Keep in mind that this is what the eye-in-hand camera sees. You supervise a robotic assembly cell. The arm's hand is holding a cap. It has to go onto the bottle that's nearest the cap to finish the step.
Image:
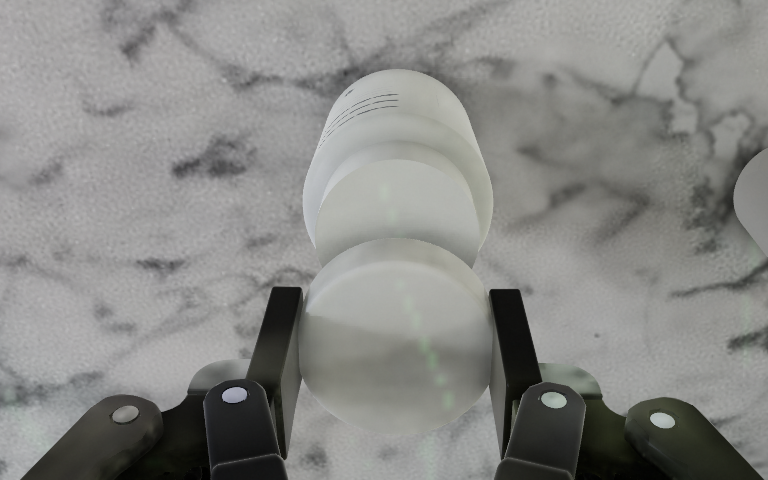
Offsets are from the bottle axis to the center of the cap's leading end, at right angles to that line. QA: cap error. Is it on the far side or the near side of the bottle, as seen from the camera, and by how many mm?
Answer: Far side, 19.3 mm
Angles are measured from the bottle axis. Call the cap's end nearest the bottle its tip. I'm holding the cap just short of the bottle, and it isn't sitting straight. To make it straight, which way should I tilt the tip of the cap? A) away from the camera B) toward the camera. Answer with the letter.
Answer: A
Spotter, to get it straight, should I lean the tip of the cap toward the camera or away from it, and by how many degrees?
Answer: Away from the camera, 2°
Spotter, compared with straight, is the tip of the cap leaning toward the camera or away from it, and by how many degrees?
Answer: Toward the camera, 2°
